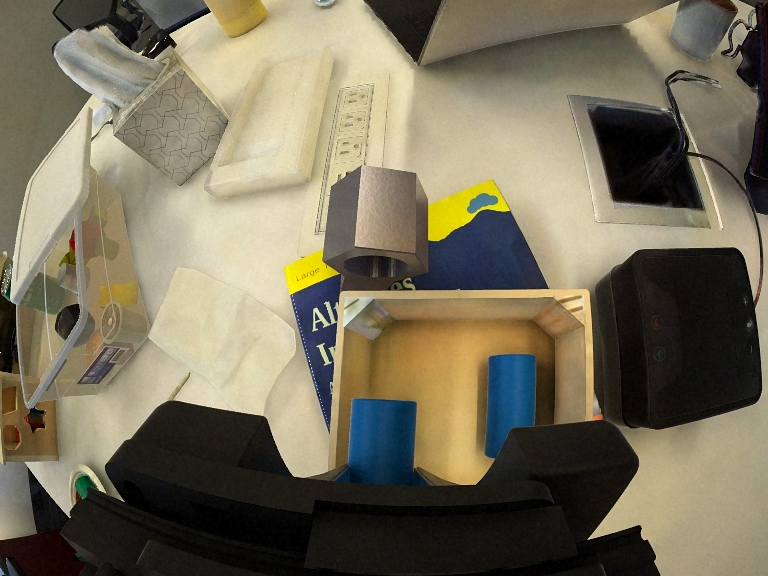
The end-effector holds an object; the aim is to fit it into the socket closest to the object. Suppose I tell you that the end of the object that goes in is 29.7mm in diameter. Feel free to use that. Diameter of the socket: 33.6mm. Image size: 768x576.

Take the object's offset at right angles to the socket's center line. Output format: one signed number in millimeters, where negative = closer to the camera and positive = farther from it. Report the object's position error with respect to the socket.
-5.2
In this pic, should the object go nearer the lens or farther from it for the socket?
Farther
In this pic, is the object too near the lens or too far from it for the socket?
Too near
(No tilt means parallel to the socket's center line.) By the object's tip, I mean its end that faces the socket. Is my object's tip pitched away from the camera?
Yes.
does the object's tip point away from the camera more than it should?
yes
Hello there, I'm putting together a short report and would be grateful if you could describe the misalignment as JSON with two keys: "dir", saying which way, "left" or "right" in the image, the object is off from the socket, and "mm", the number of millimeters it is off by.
{"dir": "right", "mm": 6.8}
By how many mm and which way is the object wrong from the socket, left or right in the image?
6.8 mm right
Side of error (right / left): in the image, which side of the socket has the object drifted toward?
Right
